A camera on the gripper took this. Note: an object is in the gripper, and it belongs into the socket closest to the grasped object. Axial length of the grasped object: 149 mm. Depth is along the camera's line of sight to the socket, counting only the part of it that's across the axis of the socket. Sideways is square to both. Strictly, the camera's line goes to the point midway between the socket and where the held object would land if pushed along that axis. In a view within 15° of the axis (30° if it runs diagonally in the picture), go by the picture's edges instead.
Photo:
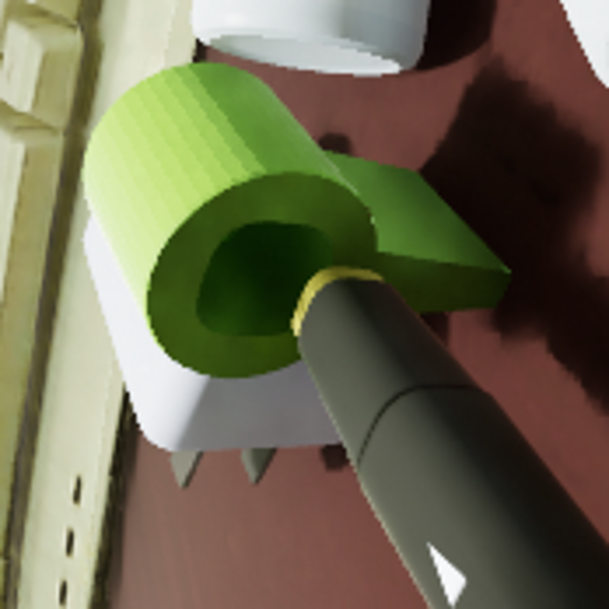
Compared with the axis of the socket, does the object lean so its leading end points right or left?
Right
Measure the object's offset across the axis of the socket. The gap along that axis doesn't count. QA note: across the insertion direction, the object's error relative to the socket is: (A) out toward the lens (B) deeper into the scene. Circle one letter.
B
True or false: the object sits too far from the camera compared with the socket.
True
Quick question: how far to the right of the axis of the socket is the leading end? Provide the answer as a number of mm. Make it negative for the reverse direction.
5
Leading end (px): (337, 304)
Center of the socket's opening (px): (265, 281)
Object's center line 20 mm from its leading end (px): (405, 408)
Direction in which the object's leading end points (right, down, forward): [-0.43, -0.46, 0.77]
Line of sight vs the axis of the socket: 42 degrees
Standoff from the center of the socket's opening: 1 mm
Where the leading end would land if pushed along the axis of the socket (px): (333, 298)
